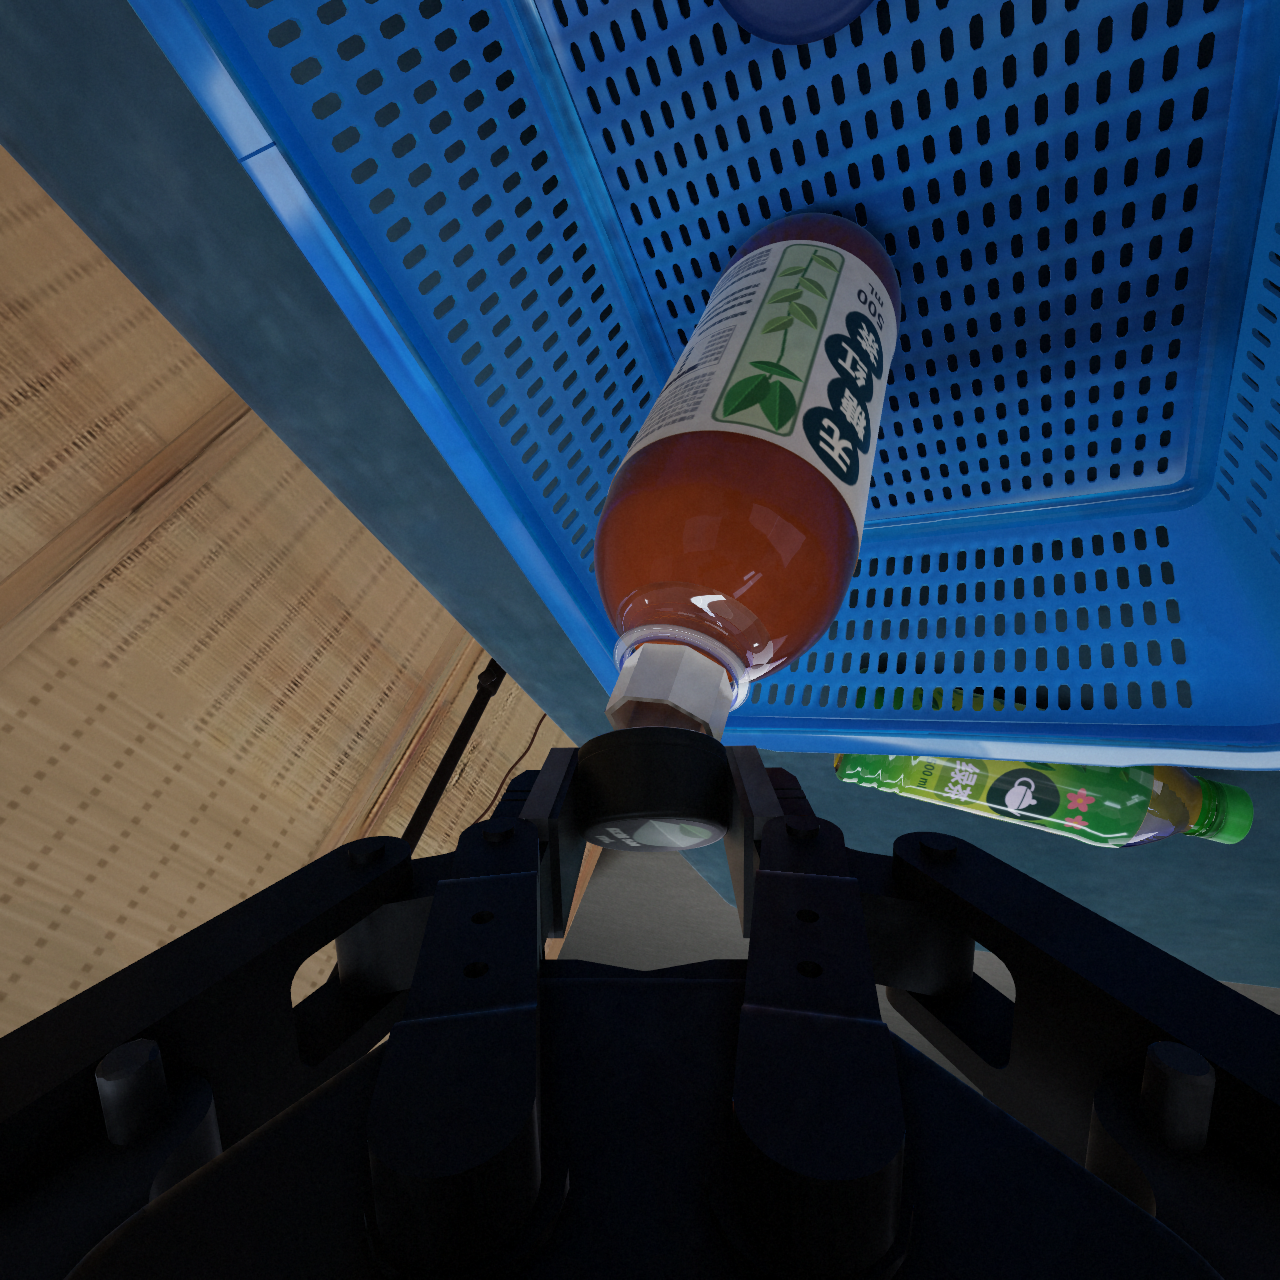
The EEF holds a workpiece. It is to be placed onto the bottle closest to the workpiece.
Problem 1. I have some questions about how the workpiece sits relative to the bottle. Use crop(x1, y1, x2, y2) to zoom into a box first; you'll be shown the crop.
crop(480, 620, 730, 870)
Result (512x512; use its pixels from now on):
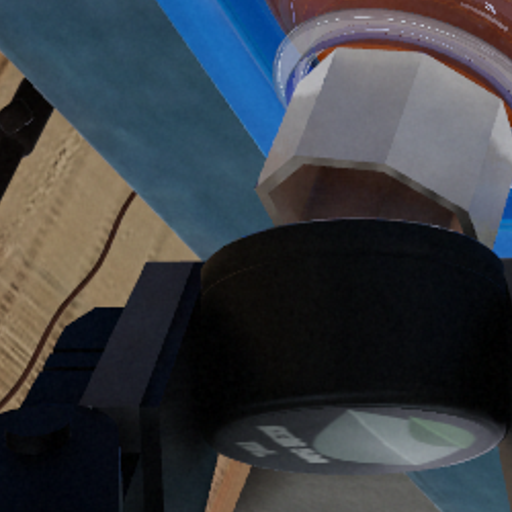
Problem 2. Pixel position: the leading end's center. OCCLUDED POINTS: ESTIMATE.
[352, 273]
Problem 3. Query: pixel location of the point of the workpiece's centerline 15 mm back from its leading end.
[355, 421]
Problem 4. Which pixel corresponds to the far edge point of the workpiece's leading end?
[331, 321]
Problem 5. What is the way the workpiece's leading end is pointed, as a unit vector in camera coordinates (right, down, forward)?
[-0.01, -0.87, 0.49]
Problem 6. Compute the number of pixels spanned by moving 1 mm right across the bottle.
9.7
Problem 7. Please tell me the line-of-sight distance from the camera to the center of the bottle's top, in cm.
15.1 cm
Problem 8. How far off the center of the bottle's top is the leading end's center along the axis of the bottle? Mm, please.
6 mm
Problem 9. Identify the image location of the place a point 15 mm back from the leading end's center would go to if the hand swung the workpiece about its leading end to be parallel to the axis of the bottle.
[305, 407]
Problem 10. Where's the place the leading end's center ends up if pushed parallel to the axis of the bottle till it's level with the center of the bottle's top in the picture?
[368, 226]
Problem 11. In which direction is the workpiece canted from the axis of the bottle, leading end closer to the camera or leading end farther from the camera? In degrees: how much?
Closer, 6°
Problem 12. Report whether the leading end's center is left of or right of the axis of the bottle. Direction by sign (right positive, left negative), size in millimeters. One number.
0
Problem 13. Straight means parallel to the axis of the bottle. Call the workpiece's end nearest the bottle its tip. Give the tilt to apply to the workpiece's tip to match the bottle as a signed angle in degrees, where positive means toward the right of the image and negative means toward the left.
+19°
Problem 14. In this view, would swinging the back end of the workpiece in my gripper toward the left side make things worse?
No
